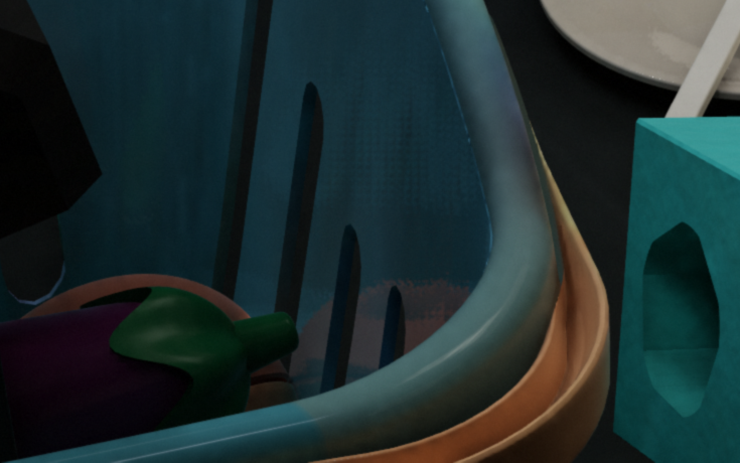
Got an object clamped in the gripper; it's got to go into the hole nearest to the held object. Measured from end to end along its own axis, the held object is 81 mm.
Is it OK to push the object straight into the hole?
Not yet. Tilt the object's rear end 17.1° toward the top of the picture and 7.3° nearer to the camera, pivoting on its leading end. Then push it straight in.
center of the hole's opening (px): (678, 318)
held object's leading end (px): (293, 329)
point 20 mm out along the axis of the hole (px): (558, 323)
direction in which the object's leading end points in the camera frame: [0.91, -0.31, 0.26]
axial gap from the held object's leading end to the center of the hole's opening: 62.3 mm
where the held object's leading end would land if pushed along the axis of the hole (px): (679, 315)
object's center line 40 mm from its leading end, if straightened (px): (31, 338)
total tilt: 18.6°
